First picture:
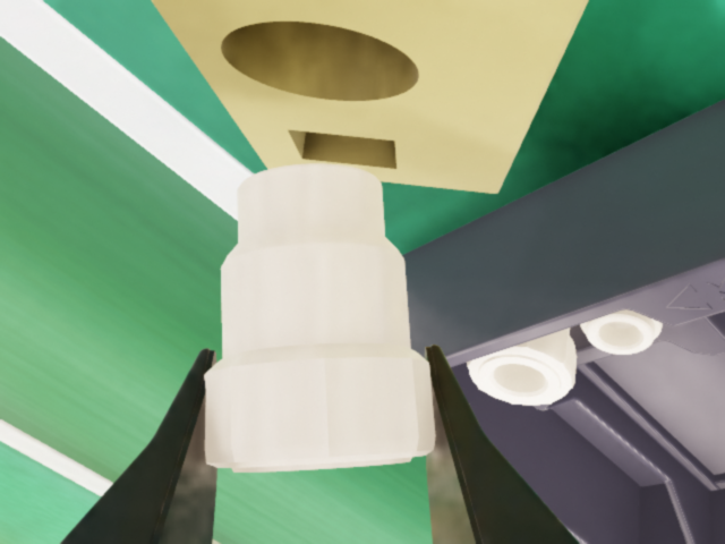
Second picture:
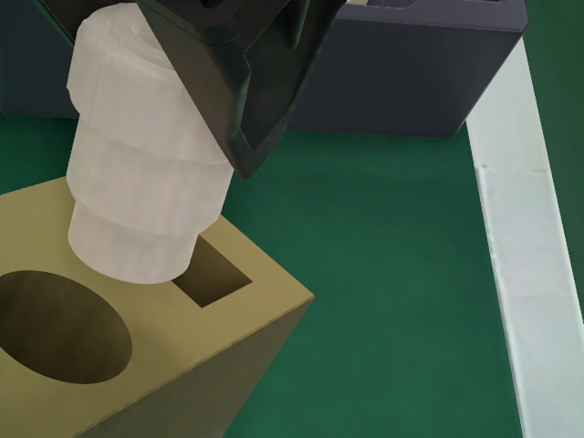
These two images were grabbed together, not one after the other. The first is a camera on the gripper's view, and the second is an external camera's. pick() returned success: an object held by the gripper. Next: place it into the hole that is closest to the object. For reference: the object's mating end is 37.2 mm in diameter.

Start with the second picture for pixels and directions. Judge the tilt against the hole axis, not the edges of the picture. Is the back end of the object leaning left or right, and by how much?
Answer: Left, 12°

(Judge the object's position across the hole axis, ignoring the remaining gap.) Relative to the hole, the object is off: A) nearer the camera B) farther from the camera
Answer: B

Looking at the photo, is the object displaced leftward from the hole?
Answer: No
